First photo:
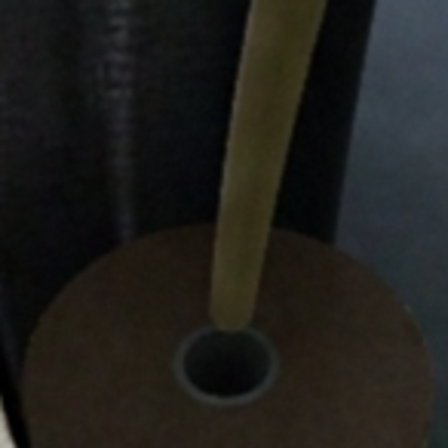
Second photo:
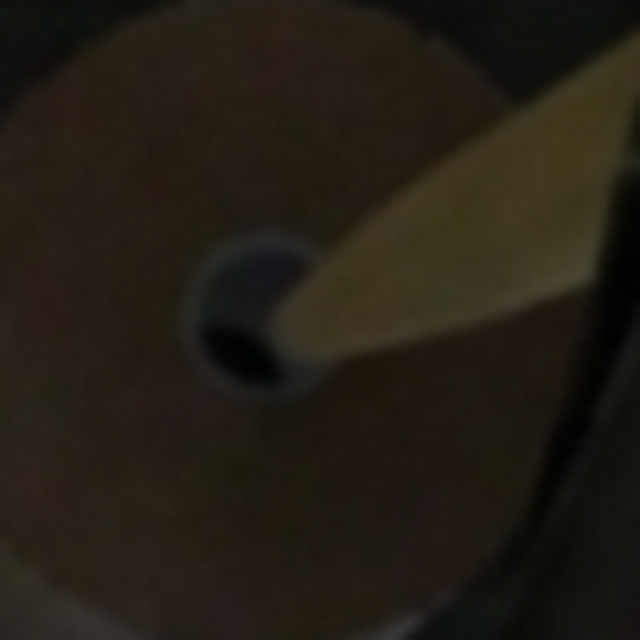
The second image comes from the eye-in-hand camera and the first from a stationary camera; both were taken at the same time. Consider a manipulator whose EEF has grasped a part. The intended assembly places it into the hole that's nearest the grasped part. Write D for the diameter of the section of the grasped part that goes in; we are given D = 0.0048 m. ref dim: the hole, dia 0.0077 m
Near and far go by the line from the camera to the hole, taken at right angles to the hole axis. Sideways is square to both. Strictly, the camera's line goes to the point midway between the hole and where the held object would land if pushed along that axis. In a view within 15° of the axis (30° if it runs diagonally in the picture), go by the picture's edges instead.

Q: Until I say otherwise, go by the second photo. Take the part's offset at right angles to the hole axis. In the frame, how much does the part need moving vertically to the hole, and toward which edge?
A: 1.0 mm, toward the top edge

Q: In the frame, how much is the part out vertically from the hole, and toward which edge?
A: 1.0 mm, toward the bottom edge

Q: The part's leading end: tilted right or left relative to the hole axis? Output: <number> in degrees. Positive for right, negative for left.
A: 1.1

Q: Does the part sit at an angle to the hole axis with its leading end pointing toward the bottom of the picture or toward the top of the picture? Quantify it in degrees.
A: Up, 6.2°

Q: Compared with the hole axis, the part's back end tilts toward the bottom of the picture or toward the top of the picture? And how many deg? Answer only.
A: Down, 6.2°

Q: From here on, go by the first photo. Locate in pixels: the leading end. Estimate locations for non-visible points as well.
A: (229, 320)

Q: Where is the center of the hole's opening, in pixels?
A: (226, 362)

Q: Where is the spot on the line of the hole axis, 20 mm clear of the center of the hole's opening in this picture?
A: (226, 172)

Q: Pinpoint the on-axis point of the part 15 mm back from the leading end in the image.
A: (252, 175)

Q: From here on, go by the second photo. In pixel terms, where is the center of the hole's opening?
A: (266, 317)

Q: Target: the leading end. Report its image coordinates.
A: (302, 328)

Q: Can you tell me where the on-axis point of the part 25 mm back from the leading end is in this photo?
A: (342, 306)

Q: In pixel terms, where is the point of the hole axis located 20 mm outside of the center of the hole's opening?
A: (305, 258)

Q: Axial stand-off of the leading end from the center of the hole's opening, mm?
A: 3.1 mm

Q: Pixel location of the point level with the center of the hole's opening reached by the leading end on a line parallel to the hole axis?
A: (296, 336)

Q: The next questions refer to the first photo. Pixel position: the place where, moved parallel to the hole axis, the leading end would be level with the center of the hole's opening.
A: (230, 345)

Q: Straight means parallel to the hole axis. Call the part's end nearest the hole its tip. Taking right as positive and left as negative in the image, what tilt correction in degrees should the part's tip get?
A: 6.2°

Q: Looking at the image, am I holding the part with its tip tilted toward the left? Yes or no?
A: Yes
